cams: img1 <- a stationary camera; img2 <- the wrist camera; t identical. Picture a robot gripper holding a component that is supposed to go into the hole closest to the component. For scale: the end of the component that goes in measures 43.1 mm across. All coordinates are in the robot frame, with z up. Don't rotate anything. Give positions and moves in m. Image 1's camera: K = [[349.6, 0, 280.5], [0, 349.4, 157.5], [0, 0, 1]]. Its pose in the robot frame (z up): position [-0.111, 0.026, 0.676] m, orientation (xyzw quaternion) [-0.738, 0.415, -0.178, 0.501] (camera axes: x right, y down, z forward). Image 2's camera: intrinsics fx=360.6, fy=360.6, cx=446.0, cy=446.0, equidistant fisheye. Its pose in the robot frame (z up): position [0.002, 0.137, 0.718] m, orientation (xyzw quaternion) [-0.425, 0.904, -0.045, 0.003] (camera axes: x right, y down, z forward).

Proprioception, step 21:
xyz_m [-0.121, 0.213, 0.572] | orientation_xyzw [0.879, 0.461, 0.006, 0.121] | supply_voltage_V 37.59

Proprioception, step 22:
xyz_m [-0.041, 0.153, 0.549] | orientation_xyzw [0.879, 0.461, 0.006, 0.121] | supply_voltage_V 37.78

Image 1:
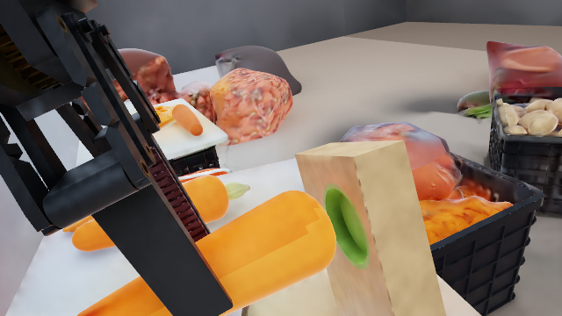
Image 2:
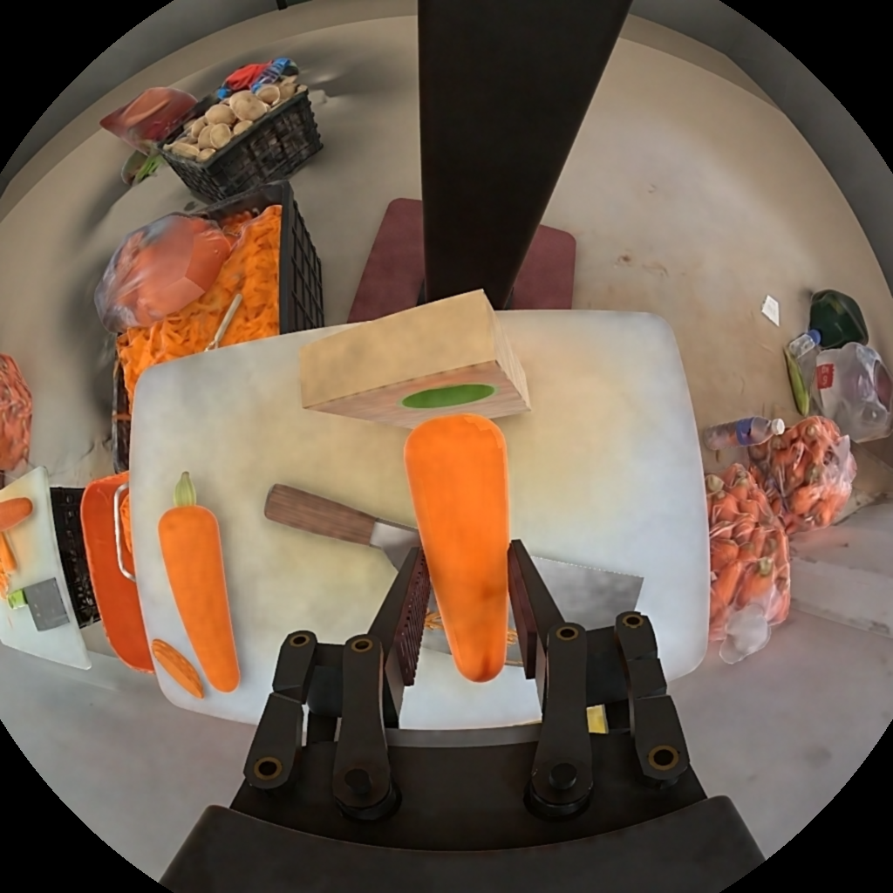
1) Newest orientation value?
[0.879, 0.461, 0.006, 0.121]

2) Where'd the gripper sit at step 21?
[-0.121, 0.213, 0.572]

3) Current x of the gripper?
-0.041 m
